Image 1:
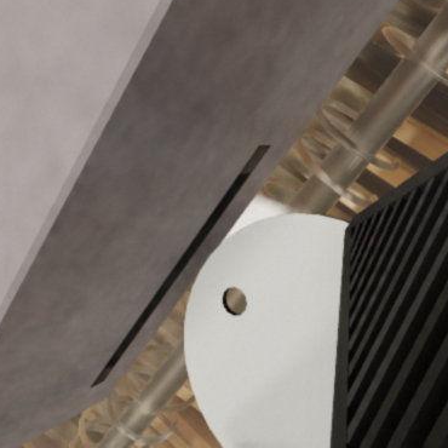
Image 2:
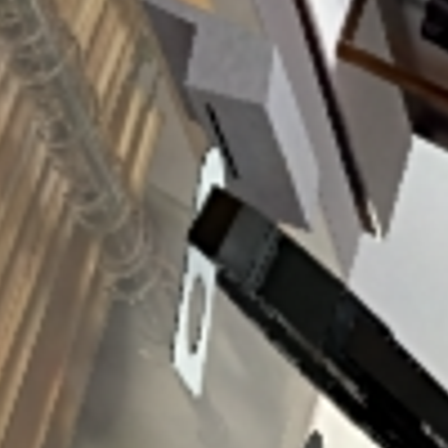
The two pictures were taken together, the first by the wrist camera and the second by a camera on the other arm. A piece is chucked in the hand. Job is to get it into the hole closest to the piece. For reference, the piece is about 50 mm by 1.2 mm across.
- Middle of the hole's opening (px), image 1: (169, 281)
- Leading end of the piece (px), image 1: (201, 270)
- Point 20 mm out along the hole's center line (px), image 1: (241, 366)
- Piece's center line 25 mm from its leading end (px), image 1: (306, 362)
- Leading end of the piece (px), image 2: (217, 151)
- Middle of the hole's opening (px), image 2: (222, 142)
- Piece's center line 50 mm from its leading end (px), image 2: (199, 274)
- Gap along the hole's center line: 2.4 mm
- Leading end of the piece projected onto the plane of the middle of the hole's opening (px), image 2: (218, 145)
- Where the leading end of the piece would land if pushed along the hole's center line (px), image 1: (193, 260)
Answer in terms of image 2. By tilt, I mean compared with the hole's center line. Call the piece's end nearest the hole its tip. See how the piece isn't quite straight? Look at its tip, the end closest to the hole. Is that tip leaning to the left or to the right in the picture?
Left
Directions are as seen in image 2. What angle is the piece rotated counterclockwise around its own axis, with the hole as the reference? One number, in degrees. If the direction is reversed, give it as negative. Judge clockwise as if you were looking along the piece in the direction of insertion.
-2
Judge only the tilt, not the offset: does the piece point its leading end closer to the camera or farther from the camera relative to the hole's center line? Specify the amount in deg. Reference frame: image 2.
Closer, 7°
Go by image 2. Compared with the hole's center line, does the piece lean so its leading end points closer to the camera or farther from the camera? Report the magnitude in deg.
Closer, 7°
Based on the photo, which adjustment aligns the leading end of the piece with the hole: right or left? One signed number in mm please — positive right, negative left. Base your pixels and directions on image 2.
1.7
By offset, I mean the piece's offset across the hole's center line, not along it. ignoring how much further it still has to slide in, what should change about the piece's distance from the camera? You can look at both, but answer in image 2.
make it closer
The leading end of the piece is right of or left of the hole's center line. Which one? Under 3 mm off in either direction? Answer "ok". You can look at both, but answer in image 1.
Right
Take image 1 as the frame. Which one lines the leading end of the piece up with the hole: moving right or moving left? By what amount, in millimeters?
Left, 5.6 mm
